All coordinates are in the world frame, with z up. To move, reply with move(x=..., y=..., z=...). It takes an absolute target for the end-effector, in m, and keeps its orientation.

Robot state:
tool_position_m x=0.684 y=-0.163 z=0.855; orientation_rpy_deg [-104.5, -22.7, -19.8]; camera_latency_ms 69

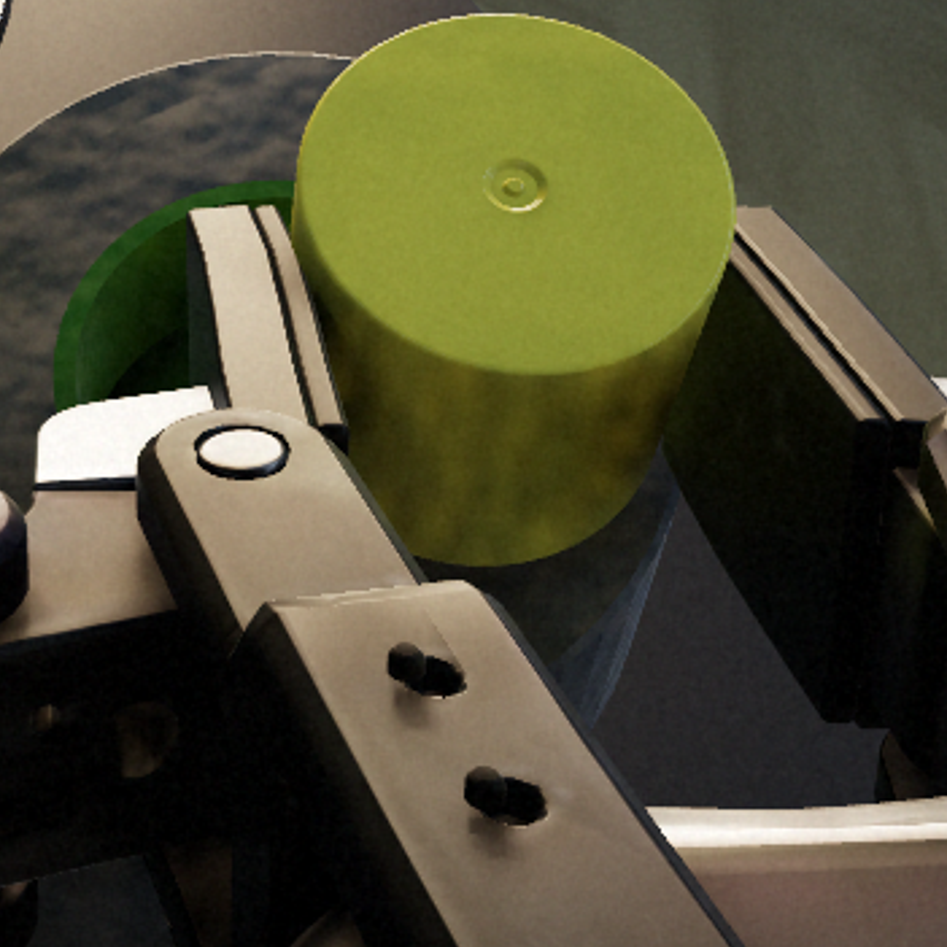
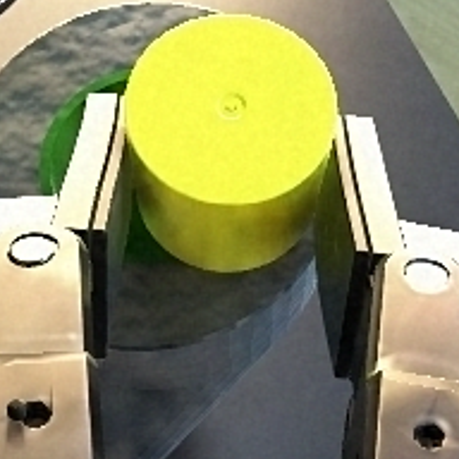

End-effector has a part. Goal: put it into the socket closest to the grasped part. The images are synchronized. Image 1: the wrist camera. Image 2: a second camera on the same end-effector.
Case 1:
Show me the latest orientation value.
[-104.5, -22.7, -19.8]

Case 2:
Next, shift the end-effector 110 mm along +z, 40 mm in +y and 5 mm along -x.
move(x=0.679, y=-0.123, z=0.965)
